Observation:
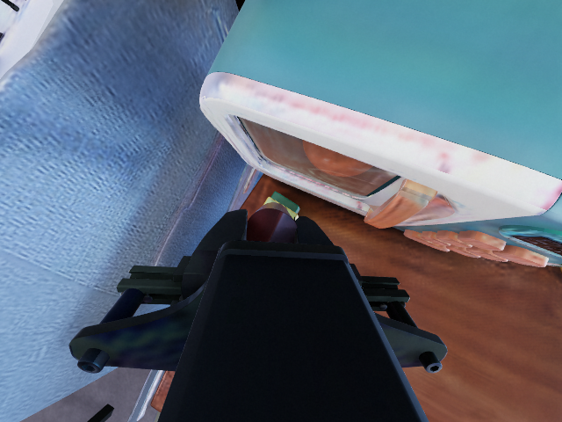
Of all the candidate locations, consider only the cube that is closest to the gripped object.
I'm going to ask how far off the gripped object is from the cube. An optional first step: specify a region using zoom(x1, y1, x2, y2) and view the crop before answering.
zoom(200, 160, 320, 280)
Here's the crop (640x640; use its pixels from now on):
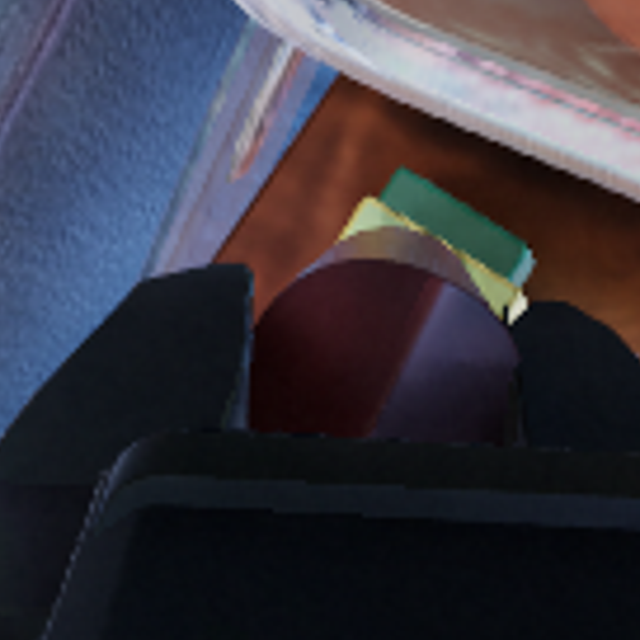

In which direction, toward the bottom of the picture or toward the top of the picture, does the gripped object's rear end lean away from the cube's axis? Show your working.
Leading end at [390, 314]
50 mm back along its center line: [382, 369]
If it were straight, that would be at [317, 288]
The difference has a component of 81.4 px toward the bottom of the picture
At about 9.24 px/mm, that's 81.4 / 9.24 = 8.8 mm
Its rear end leans asin(8.8 / 50) = 10° that way, so its leading end points toward the top of the picture
Final answer: down

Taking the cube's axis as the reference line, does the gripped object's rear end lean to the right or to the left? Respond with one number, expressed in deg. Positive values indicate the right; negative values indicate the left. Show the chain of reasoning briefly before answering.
Leading end at [390, 314]
50 mm back along its center line: [382, 369]
If it were straight, that would be at [317, 288]
The difference has a component of 64.0 px to the right
At about 9.09 px/mm, that's 64.0 / 9.09 = 7.0 mm
Its rear end leans asin(7.0 / 50) = 8° that way, so its leading end points to the left
Final answer: 8

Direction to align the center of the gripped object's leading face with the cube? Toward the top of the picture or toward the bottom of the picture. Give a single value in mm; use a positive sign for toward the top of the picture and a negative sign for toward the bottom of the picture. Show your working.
Leading end at [390, 314], cube at [395, 318]
Gap along the axis ≈ 5.8 mm
Pushed straight on, it lands at [395, 316]
Its miss has a component of 2.2 px toward the top of the picture
Scale that way ≈ 6.32 px/mm
Offset = 2.2 / 6.32 = 0.3 mm
Final answer: -0.3

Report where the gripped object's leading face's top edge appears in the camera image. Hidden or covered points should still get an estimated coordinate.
[390, 225]

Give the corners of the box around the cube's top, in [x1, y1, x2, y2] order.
[267, 191, 525, 449]

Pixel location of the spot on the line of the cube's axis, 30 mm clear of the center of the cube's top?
[359, 306]

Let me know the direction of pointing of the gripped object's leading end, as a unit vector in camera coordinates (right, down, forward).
[-0.02, -0.08, 1.00]
